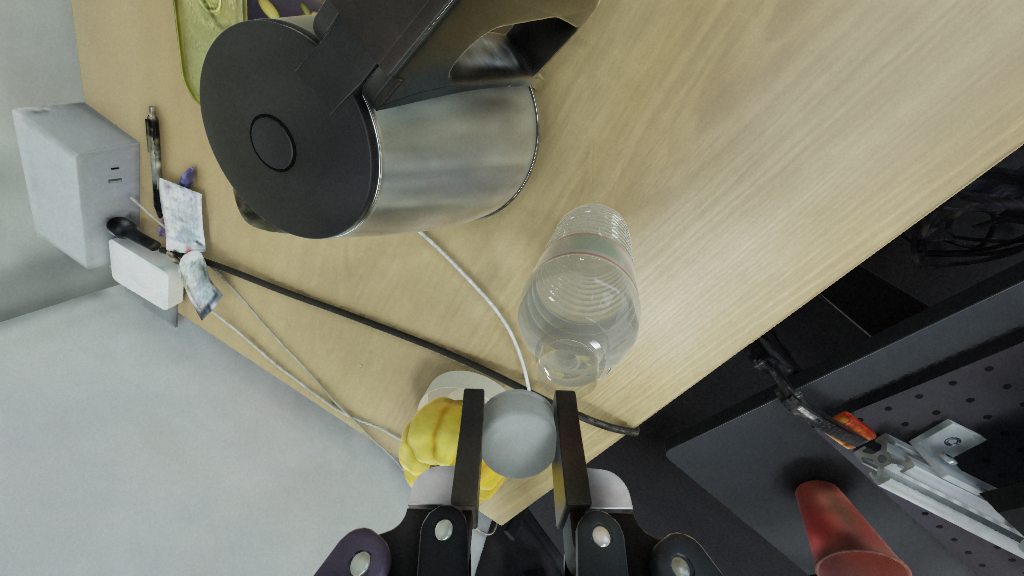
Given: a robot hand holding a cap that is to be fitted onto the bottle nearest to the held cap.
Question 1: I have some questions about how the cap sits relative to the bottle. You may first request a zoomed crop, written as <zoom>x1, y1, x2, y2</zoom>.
<zoom>420, 290, 640, 510</zoom>
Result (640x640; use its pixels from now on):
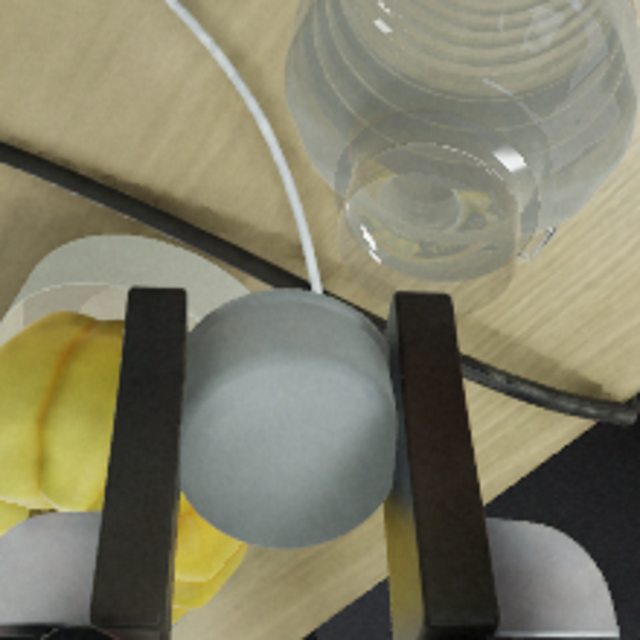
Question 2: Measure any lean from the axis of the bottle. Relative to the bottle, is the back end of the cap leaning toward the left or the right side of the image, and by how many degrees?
Toward the right side, 14 degrees
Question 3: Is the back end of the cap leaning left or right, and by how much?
Right, 14°
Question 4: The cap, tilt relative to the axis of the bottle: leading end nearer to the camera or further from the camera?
Further
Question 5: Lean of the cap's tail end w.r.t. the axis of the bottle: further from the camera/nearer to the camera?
Nearer
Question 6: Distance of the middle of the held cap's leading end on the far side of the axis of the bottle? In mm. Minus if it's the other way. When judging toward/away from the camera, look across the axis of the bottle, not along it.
10.0
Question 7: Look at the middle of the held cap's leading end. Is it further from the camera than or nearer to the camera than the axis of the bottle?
Further
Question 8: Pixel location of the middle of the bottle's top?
[431, 215]
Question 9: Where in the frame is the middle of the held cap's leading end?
[283, 389]
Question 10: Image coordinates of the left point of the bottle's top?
[347, 191]
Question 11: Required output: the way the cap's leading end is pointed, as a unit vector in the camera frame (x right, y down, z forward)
[-0.01, -0.25, 0.97]
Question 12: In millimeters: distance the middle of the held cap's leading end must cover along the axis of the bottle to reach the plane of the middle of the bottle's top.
29.5 mm
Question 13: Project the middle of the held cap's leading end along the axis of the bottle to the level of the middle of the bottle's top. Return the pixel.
[331, 240]
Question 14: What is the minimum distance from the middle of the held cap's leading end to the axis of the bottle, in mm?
16.8
